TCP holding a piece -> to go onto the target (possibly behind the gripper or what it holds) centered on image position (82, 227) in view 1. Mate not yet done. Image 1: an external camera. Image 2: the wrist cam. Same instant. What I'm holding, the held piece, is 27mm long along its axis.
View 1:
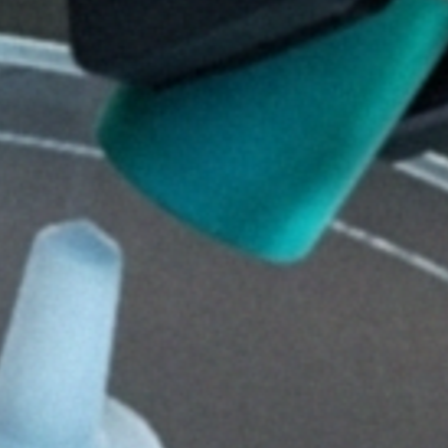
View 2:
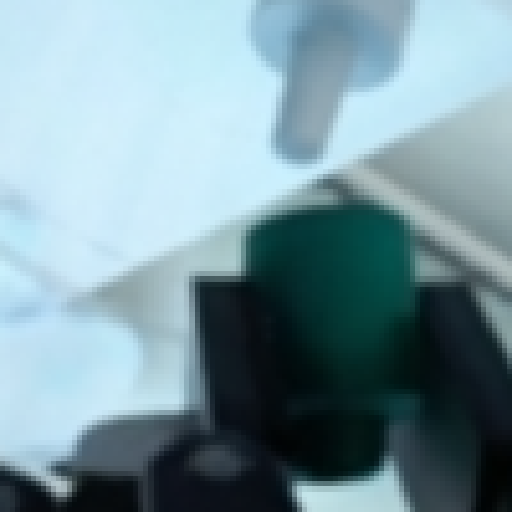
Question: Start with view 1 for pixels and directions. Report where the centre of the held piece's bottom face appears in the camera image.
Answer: (195, 191)
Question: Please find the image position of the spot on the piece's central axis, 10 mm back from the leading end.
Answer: (270, 66)
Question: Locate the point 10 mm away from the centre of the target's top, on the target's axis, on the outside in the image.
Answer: (111, 90)
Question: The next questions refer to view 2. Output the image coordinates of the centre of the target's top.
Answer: (293, 161)
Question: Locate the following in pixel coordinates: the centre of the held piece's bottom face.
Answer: (325, 228)
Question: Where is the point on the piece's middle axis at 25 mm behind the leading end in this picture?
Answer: (334, 456)
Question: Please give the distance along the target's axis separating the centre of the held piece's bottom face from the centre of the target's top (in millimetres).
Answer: 4.3 mm
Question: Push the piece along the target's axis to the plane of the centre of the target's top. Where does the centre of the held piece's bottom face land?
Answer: (334, 195)
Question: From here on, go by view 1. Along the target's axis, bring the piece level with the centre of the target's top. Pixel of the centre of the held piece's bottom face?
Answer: (182, 250)
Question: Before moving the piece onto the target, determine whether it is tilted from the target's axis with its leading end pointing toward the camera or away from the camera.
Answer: Toward
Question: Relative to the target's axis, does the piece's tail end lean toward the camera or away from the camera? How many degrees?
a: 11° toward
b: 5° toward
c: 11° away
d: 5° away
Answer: d
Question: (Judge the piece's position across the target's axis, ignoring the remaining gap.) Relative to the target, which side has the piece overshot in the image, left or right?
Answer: Right
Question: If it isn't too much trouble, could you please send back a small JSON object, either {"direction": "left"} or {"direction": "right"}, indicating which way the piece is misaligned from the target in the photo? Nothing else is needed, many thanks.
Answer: {"direction": "right"}
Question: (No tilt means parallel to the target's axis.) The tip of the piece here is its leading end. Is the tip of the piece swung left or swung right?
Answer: It's swung left.
